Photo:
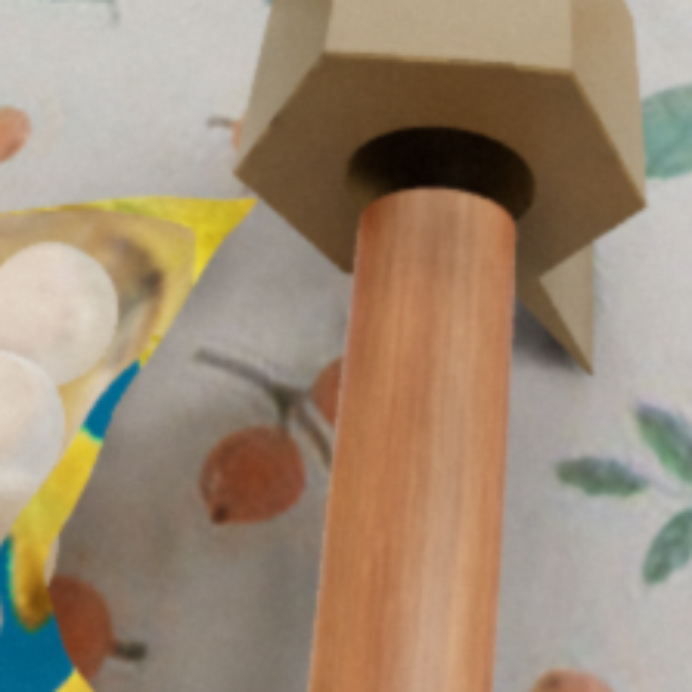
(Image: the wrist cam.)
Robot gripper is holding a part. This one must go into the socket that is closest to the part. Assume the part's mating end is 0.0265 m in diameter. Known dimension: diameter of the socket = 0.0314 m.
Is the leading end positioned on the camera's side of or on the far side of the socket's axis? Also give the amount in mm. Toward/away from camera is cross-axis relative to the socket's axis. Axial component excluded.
Far side, 5.4 mm
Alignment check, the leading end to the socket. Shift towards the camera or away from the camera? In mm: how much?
Towards, 5.4 mm
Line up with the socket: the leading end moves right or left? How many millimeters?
Left, 0.2 mm
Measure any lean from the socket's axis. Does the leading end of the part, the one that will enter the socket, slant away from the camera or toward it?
toward
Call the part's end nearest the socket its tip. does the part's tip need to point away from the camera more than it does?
yes
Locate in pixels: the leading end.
x=438, y=226
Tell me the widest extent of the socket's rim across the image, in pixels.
192 px
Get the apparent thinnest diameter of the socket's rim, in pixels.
113 px
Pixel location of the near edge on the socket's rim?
x=444, y=125
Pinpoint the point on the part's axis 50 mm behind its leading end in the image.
x=417, y=517
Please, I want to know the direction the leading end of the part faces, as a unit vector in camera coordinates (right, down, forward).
[0.08, -0.99, 0.13]
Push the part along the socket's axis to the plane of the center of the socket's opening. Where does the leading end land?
x=439, y=206
